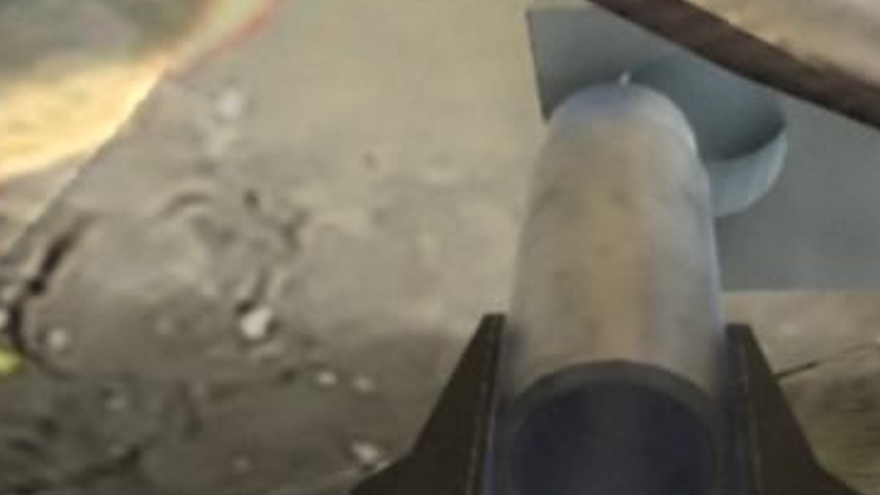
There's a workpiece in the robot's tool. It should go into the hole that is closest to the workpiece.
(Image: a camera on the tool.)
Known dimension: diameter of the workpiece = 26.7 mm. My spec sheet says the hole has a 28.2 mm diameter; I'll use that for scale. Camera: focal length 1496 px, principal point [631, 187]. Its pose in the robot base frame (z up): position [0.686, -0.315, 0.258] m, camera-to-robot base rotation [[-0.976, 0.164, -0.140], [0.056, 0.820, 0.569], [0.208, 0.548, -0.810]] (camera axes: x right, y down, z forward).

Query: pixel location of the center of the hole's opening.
[693, 135]
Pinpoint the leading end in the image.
[617, 154]
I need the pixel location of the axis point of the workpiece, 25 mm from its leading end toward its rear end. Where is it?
[616, 231]
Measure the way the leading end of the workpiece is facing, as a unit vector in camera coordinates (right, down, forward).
[0.00, -0.45, 0.90]
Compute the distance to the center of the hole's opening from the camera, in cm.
23.0 cm
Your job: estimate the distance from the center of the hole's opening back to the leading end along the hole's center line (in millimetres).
3.7
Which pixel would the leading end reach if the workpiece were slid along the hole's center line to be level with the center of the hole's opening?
[622, 144]
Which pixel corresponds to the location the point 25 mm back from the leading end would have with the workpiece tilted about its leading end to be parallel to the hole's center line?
[583, 228]
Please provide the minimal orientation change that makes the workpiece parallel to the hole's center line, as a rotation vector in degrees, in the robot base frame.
[1, 10, 1]
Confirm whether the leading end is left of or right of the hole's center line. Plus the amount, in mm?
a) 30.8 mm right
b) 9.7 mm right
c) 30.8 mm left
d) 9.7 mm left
d
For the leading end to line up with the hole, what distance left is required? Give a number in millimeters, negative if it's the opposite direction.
-9.7
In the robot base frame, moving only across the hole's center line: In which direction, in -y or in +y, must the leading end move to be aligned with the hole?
-y
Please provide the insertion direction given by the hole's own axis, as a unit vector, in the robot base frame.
[-0.37, 0.16, -0.91]
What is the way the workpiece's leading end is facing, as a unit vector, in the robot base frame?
[-0.20, 0.14, -0.97]
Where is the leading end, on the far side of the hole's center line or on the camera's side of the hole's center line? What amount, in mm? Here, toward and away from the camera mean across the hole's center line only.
6.0 mm to the far side
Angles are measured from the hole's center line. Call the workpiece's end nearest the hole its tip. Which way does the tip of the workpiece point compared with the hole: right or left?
Left
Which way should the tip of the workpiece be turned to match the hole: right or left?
Right
